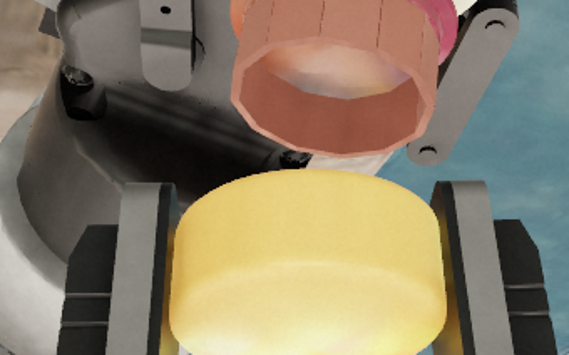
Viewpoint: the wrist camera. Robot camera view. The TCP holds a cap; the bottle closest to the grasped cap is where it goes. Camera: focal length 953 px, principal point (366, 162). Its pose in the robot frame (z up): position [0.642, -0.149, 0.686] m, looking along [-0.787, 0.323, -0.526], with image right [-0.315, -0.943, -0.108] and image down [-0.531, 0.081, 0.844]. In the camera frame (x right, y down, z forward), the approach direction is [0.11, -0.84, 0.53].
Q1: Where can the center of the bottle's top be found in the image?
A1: (331, 104)
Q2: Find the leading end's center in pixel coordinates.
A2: (310, 229)
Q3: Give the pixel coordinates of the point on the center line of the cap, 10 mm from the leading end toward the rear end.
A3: (311, 290)
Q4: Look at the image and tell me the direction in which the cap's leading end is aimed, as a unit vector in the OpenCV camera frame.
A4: [-0.06, -0.84, 0.55]
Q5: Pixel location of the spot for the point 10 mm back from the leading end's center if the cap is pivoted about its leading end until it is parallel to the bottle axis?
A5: (300, 291)
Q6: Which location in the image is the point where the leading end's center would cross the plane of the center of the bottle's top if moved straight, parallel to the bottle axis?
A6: (330, 103)
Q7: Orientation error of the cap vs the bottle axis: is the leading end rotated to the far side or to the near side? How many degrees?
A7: 2° to the far side
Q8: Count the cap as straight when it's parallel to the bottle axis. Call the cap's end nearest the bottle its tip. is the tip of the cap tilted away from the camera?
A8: yes
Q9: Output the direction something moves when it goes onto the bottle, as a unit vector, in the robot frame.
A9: [0.00, 0.00, -1.00]
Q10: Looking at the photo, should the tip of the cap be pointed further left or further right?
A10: It should be pointed further right.
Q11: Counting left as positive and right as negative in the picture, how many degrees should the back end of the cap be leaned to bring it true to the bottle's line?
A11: 9°
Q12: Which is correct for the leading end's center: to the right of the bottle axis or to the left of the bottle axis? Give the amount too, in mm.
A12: 0.2 mm left
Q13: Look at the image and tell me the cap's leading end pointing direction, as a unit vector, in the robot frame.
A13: [0.03, 0.16, -0.99]
